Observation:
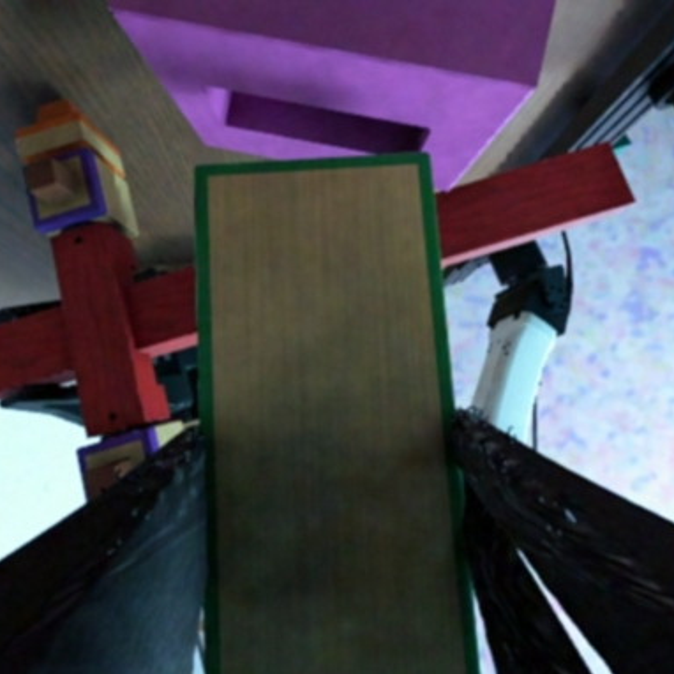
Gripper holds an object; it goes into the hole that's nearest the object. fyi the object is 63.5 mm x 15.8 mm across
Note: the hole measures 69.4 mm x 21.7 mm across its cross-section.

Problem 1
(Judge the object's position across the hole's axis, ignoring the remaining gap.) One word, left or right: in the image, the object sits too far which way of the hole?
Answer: right
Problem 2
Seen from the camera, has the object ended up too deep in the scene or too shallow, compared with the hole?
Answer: Too shallow
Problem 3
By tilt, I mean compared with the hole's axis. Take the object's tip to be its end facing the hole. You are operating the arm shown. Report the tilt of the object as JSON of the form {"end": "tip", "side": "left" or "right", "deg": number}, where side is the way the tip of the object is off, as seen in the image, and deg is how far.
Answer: {"end": "tip", "side": "left", "deg": 13.6}
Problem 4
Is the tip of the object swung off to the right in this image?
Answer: No.
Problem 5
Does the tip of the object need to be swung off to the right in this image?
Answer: Yes.
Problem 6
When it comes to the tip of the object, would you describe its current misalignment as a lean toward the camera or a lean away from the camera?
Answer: Away
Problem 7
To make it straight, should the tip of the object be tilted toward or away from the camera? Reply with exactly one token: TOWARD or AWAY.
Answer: TOWARD
